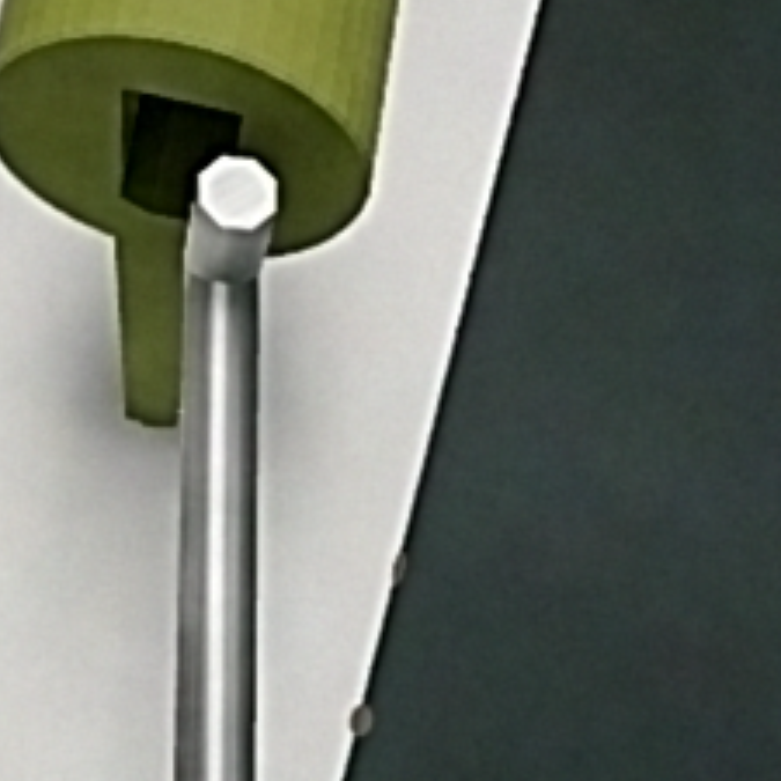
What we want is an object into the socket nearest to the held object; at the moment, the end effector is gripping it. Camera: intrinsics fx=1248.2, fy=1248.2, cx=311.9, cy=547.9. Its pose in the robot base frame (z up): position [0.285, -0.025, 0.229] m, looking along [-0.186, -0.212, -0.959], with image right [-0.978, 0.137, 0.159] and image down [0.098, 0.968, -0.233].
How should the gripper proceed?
Swing the object's back end 8.5 deg left, pivoting on its leading end. Shift the object 5.5 mm left and 4.6 mm away from the camera. Then push it straight in.
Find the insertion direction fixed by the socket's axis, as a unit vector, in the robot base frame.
[-0.28, -0.96, 0.00]
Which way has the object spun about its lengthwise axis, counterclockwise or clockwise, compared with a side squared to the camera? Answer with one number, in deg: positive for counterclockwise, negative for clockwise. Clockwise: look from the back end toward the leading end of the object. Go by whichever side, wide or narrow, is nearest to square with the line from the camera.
-5.4
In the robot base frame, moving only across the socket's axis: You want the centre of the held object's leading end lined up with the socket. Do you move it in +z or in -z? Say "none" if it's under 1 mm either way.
-z
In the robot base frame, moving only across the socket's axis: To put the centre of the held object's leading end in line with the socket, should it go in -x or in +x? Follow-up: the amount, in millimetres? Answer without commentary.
+x, 5.4 mm
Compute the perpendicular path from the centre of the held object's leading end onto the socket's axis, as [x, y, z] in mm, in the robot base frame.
[5.4, -1.6, -4.5]
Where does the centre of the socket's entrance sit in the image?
(176, 164)
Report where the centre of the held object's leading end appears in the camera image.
(227, 205)
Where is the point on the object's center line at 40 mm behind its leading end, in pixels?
(222, 627)
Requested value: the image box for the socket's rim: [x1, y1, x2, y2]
[119, 88, 240, 222]
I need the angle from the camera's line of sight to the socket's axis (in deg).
59.5 deg
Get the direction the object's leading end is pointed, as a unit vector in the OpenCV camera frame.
[0.00, -0.97, 0.24]
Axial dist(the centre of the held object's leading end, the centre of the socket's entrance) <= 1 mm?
No
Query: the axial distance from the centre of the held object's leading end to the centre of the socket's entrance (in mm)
5.7 mm
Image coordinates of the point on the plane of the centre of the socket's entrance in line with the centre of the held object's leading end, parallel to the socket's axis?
(237, 152)
